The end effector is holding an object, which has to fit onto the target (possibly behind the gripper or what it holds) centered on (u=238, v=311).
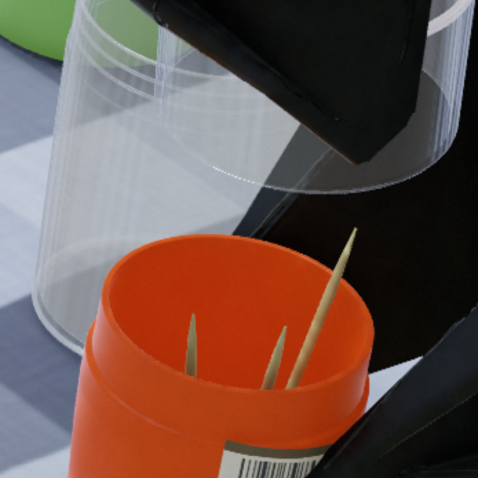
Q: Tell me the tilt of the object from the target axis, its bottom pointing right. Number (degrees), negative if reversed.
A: 4

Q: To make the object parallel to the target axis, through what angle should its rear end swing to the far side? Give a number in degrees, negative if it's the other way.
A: 2

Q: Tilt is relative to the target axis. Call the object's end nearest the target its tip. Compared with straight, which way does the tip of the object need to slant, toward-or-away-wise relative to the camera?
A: Toward the camera

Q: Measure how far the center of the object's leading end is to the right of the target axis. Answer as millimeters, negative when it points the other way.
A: 4

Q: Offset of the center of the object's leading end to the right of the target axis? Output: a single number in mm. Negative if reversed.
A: 4

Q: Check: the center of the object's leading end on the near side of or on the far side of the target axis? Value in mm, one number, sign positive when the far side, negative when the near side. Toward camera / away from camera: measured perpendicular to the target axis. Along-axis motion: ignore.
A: 3

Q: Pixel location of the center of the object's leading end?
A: (306, 109)

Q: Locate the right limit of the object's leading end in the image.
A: (457, 129)

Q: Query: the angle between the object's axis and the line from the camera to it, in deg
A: 57

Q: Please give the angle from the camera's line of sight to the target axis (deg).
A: 56

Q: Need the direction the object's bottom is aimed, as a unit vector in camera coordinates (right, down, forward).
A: [-0.05, 0.83, 0.56]

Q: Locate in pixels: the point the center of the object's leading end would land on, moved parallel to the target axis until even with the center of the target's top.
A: (266, 307)

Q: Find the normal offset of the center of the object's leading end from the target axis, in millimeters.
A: 5
